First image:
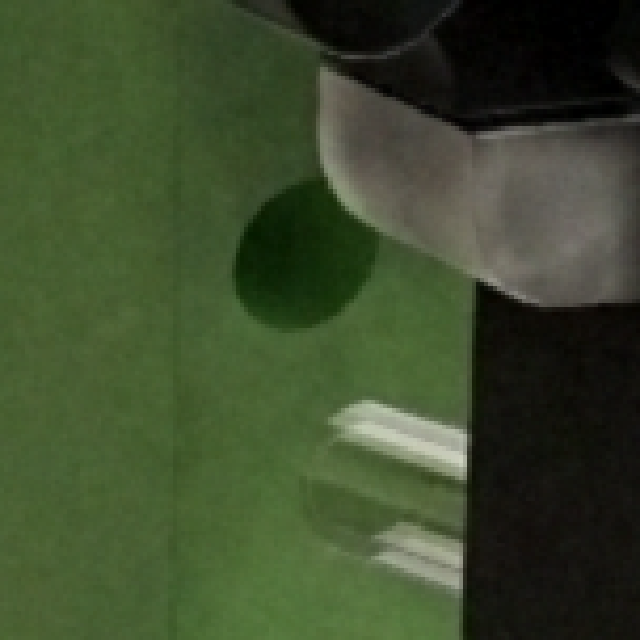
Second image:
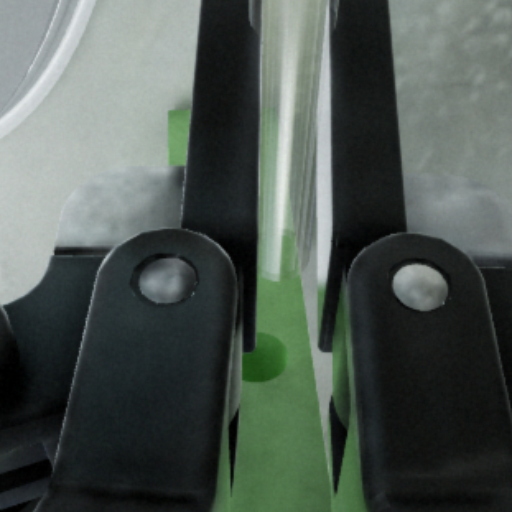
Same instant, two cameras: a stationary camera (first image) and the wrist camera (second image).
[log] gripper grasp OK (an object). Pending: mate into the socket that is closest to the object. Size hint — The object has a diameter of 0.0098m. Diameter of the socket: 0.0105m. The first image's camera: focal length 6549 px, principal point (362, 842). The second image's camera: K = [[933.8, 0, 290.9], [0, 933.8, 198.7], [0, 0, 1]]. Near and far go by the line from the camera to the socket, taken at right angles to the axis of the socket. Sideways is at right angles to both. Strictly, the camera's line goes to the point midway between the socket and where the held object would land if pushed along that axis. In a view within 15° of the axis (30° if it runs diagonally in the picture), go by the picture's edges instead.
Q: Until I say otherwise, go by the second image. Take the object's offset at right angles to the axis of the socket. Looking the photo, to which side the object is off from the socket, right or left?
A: Right
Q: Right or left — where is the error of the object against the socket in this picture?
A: Right
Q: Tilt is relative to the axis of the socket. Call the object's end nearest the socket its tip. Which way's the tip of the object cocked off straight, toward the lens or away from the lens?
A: Away
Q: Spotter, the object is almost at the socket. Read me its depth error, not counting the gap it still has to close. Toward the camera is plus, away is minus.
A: -8 mm
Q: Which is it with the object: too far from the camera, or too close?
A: Too far from the camera, 8 mm.
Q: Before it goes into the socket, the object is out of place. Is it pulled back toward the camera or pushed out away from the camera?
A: Pushed out
